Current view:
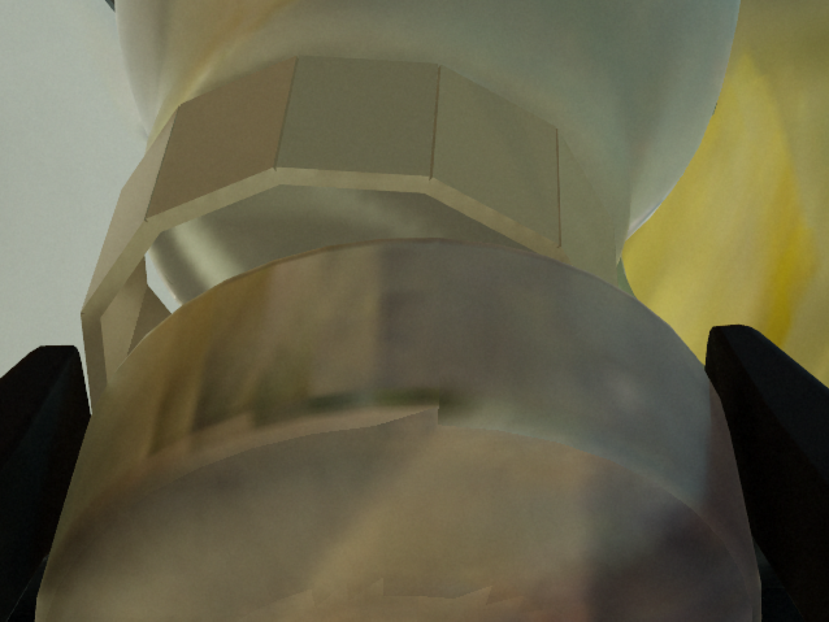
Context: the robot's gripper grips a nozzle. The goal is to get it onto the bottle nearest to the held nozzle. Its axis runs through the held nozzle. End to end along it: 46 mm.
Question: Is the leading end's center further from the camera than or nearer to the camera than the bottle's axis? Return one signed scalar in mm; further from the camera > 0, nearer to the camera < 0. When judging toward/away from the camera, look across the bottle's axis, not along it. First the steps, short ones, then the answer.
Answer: Leading end at (404, 474), bottle at (349, 381)
Gap along the axis ≈ 6.6 mm
Pushed straight on, it lands at (410, 404)
Its miss has a component of 17.0 px further from the camera
Scale that way ≈ 9.94 px/mm
Offset = 17.0 / 9.94 = 1.7 mm
Answer: 1.7
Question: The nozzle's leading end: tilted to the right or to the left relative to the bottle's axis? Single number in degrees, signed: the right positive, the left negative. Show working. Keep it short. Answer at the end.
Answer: Leading end at (404, 474)
10 mm back along its center line: (409, 585)
If it were straight, that would be at (395, 592)
The difference has a component of 12.8 px to the right
At about 15.7 px/mm, that's 12.8 / 15.7 = 0.8 mm
Its back end leans asin(0.8 / 10) = 5° that way, so its leading end points to the left
Answer: -5
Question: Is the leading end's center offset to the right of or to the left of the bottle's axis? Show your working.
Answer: Leading end at (404, 474), bottle at (349, 381)
Gap along the axis ≈ 6.6 mm
Pushed straight on, it lands at (410, 404)
Its miss has a component of 62.8 px to the right
Scale that way ≈ 13.9 px/mm
Offset = 62.8 / 13.9 = 4.5 mm
Answer: right
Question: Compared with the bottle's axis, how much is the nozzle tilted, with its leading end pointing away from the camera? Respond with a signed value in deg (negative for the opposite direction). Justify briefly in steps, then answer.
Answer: If it were straight, the nozzle would be seen about 48° from end-on
It's seen about 44° from end-on
Its back end leans 48 - 44 = 4° nearer to the camera, so its leading end points further from the camera
Answer: 4
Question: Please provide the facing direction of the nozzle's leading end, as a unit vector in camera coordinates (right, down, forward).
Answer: [-0.03, -0.52, 0.85]
